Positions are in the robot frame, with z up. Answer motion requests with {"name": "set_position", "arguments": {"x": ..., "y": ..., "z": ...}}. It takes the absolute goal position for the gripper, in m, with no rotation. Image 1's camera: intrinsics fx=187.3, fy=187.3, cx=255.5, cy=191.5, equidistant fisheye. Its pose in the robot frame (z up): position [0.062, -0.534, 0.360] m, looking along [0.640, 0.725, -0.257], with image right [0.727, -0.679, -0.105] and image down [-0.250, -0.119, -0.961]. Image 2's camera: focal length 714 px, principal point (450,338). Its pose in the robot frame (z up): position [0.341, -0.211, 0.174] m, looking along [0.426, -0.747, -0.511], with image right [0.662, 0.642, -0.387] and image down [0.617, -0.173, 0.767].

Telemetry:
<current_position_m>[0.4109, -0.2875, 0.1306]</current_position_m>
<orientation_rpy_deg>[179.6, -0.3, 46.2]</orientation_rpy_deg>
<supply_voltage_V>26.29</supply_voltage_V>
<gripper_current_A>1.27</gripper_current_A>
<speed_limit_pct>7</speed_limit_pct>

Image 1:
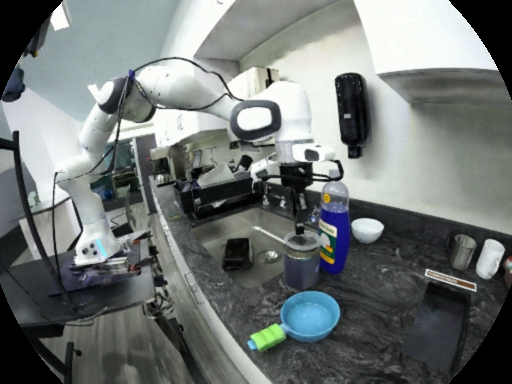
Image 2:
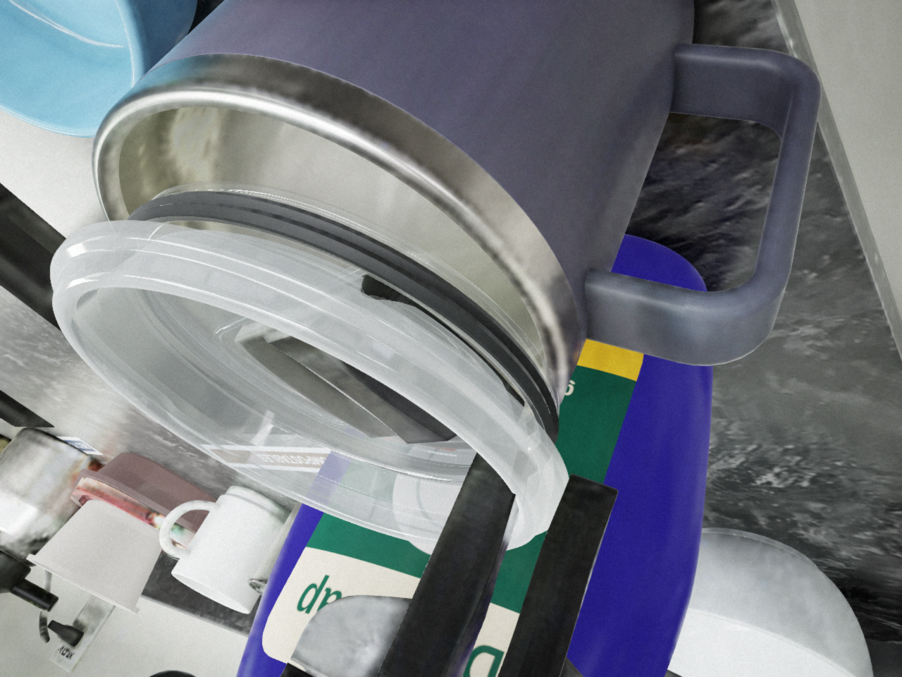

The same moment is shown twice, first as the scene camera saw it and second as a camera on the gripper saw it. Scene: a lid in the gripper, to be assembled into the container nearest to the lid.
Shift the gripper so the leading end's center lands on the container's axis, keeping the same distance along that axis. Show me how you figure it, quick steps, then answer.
Now at [0.4109, -0.2875, 0.1306]
Move by [-0.0063, -0.0025, 0.0000]
x: 0.4109 - 0.0063 = 0.4046
y: -0.2875 - 0.0025 = -0.2900
z: 0.1306 + 0.0000 = 0.1306
Answer: {"name": "set_position", "arguments": {"x": 0.4046, "y": -0.2900, "z": 0.1306}}
